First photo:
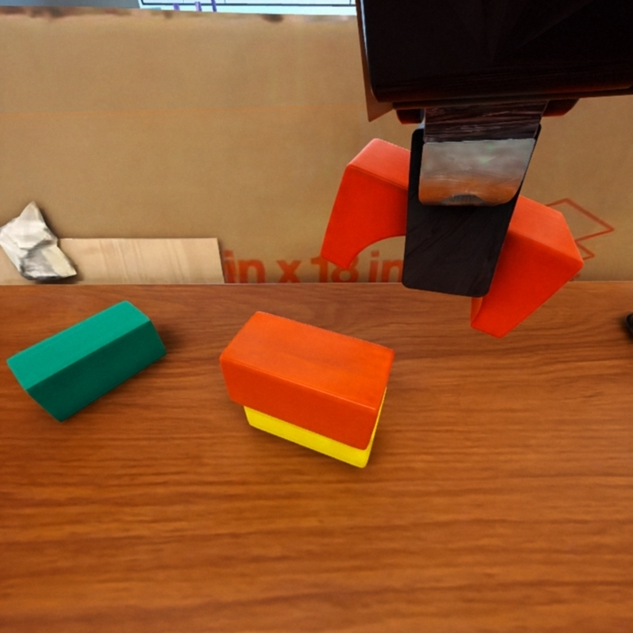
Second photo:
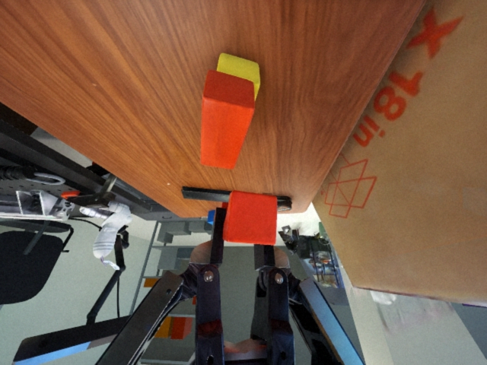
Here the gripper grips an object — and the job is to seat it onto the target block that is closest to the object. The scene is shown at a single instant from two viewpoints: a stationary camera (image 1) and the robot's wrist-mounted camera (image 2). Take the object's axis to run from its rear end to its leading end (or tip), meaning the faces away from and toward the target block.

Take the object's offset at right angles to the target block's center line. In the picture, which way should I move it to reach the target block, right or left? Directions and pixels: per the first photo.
left

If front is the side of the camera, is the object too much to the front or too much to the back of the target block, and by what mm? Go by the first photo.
Too much to the back, 17.5 mm.

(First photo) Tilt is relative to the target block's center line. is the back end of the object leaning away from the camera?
no

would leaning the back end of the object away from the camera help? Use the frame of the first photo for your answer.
yes

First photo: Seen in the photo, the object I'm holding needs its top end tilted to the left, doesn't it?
Yes

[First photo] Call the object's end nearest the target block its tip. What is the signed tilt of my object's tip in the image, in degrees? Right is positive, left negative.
-14°

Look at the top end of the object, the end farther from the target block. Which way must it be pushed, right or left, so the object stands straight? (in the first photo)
Left
